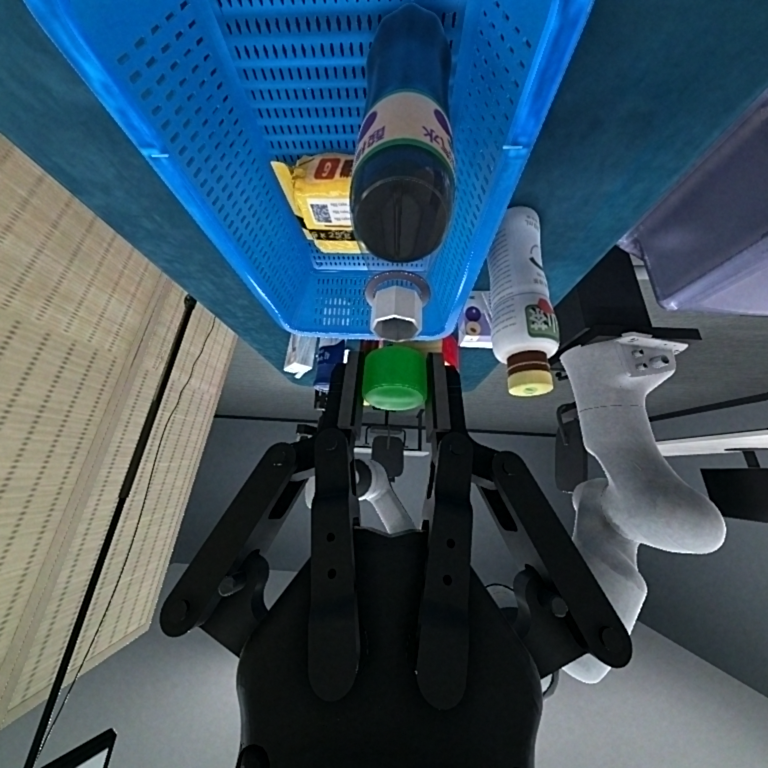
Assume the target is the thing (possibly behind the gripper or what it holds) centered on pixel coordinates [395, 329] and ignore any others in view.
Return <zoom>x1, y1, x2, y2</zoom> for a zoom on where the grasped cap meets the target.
<zoom>320, 260, 470, 410</zoom>
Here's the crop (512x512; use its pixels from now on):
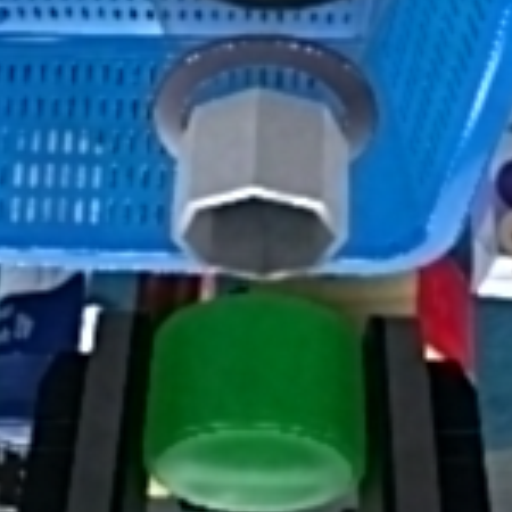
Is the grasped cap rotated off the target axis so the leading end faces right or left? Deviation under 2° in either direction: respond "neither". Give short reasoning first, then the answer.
Leading end at (257, 356)
10 mm back along its center line: (255, 416)
If it were straight, that would be at (254, 420)
The difference has a component of 0.9 px right
At about 7.05 px/mm, that's 0.9 / 7.05 = 0.1 mm
Its rear end leans asin(0.1 / 10) = 1° that way, so its leading end points left
So: neither
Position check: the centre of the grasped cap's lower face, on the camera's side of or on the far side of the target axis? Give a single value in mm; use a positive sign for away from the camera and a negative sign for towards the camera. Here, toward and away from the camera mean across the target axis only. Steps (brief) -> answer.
Leading end at (257, 356), target at (258, 238)
Gap along the axis ≈ 15.0 mm
Pushed straight on, it lands at (261, 264)
Its miss has a component of 25.9 px away from the camera
Scale that way ≈ 3.43 px/mm
Offset = 25.9 / 3.43 = 7.6 mm
So: 7.6
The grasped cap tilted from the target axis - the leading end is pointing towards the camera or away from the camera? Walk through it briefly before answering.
If it were straight, the grasped cap would be seen about 67° from end-on
It's seen about 58° from end-on
Its rear end leans 67 - 58 = 9° towards the camera, so its leading end points away from the camera
So: Away
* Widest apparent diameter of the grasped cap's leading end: 210 px
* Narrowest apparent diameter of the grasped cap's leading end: 112 px
